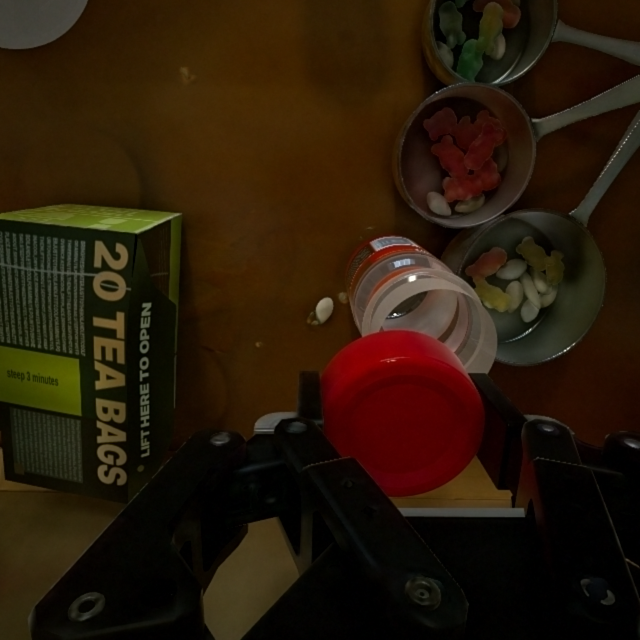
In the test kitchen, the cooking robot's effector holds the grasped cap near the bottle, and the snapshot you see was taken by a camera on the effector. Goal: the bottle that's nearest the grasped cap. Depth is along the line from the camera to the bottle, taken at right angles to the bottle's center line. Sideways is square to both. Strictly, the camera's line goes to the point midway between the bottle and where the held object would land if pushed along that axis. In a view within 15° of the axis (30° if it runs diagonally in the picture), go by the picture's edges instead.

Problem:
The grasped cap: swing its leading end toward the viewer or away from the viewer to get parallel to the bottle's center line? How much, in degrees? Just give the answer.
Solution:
4 degrees away
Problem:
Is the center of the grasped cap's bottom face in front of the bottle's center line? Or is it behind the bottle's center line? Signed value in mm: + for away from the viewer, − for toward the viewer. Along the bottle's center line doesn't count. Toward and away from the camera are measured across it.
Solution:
2.7
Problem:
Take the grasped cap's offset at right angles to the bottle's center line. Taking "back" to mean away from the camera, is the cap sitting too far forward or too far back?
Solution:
too far back
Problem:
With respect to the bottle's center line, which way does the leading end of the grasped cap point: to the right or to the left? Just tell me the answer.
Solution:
right
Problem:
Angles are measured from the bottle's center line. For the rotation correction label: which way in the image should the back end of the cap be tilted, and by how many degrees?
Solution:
Right, 2°
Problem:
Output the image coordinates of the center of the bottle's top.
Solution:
(425, 332)
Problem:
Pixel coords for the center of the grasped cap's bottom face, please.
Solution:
(392, 399)
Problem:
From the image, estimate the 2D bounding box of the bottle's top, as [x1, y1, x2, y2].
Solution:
[366, 274, 485, 386]
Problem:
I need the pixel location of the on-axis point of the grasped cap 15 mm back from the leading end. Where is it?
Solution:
(399, 424)
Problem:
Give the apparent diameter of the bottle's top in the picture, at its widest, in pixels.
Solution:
122
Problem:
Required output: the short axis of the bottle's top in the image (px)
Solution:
111
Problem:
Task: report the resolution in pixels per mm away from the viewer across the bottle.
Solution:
2.3
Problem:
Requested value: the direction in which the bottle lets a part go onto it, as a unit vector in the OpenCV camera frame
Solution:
[-0.01, -0.30, 0.96]
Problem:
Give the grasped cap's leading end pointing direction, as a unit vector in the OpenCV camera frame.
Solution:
[-0.01, -0.37, 0.93]
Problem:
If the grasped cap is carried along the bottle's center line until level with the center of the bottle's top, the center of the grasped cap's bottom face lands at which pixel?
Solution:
(379, 360)
